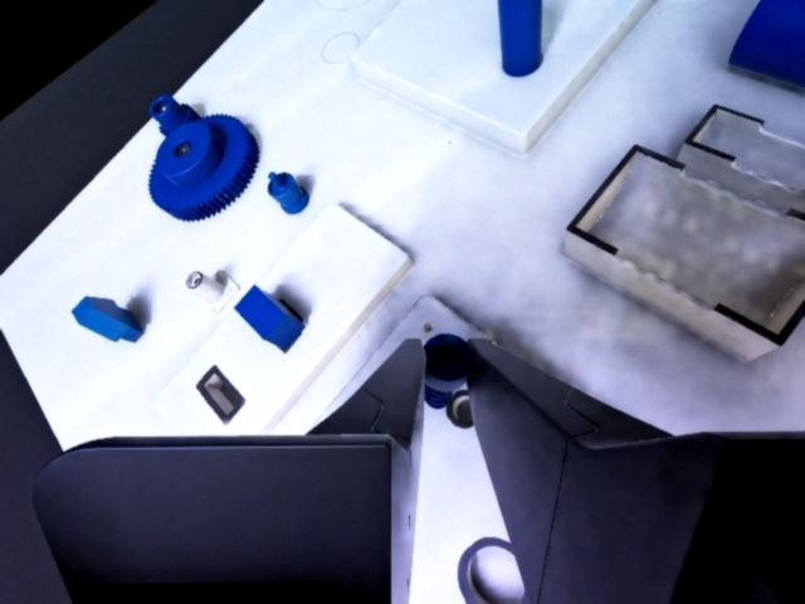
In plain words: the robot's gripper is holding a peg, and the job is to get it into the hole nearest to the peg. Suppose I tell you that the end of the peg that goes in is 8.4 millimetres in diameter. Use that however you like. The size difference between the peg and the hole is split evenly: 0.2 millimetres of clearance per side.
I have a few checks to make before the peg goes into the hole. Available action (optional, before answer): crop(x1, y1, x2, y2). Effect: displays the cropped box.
crop(350, 330, 500, 480)
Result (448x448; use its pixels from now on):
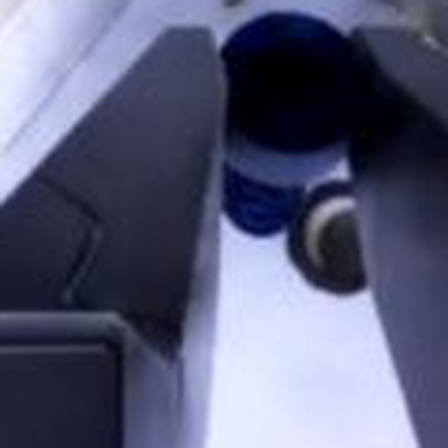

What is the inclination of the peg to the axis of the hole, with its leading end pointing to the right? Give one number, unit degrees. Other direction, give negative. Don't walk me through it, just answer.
-17

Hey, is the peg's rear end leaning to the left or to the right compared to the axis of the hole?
right

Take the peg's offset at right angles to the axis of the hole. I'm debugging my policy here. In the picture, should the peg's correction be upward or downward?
Downward

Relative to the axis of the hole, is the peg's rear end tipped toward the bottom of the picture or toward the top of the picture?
up

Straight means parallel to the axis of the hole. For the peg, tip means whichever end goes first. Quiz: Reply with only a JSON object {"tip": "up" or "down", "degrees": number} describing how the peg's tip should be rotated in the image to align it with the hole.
{"tip": "up", "degrees": 10}

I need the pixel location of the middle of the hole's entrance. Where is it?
(342, 236)

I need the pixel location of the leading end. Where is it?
(258, 198)

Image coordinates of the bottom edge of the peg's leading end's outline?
(260, 239)

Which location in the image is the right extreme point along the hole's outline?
(381, 235)

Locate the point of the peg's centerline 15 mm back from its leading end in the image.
(272, 145)

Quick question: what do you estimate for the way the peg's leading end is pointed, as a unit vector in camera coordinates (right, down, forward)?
[-0.01, 0.51, 0.86]

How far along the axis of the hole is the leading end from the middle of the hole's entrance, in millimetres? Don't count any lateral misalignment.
Can't tell exactly when looking along the axis: probably 5 to 21 mm. A side view would settle it.

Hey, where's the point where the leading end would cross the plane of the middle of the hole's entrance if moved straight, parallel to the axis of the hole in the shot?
(293, 221)

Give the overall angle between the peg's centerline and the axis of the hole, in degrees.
20
